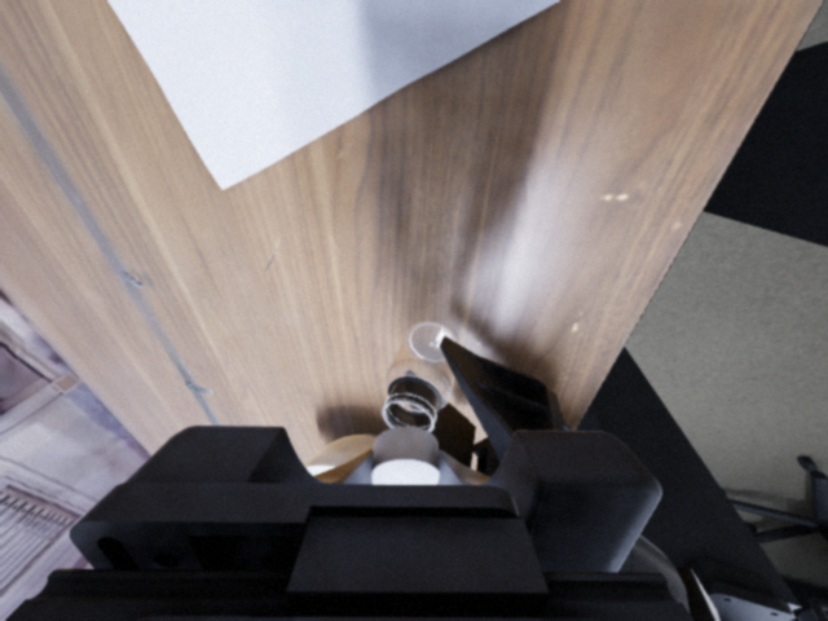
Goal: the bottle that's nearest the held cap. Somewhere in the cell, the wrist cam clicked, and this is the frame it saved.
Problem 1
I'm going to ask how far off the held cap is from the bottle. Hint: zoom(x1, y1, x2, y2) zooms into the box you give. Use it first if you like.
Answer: zoom(340, 380, 470, 510)
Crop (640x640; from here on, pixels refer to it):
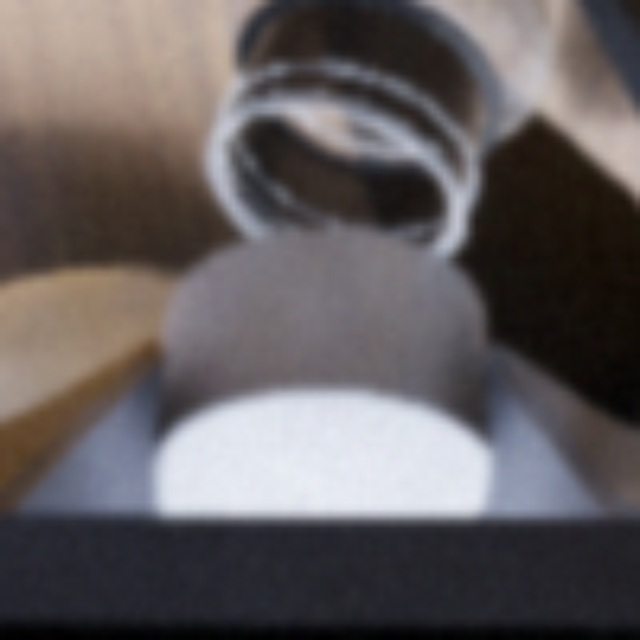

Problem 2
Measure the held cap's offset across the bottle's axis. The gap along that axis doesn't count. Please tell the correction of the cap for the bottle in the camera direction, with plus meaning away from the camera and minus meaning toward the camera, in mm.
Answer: -6.2 mm

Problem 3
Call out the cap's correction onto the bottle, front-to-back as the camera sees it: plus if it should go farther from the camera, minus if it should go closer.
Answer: -6.2 mm

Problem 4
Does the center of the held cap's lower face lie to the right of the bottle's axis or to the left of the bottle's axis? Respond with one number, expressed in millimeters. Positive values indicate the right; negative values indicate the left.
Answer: 4.2

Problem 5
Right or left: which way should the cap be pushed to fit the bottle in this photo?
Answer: It should be pushed to the left.

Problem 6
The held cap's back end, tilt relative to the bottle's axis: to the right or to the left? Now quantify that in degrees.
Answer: 15° right
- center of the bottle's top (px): [332, 197]
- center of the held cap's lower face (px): [332, 320]
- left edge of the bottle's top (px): [204, 153]
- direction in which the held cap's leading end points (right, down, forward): [-0.01, -0.54, 0.84]
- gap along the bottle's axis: 11.0 mm
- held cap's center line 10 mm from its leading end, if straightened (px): [308, 404]
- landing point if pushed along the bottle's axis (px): [356, 238]
